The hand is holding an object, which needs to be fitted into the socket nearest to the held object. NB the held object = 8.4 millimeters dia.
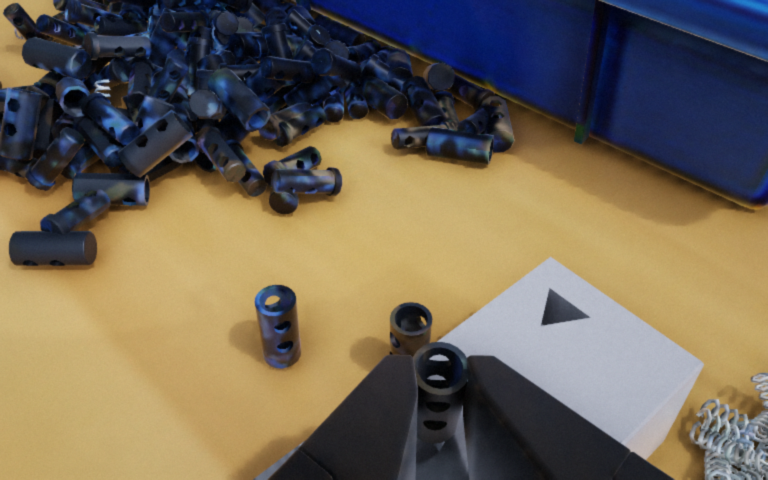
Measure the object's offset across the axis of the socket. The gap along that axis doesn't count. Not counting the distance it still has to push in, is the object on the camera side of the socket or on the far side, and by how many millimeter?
On the far side, 1.7 mm.

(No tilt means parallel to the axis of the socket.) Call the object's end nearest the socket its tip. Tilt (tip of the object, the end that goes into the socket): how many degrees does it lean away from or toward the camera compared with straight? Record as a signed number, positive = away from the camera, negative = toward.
7°

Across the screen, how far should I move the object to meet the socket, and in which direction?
3.3 mm to the left

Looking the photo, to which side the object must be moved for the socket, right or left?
Left
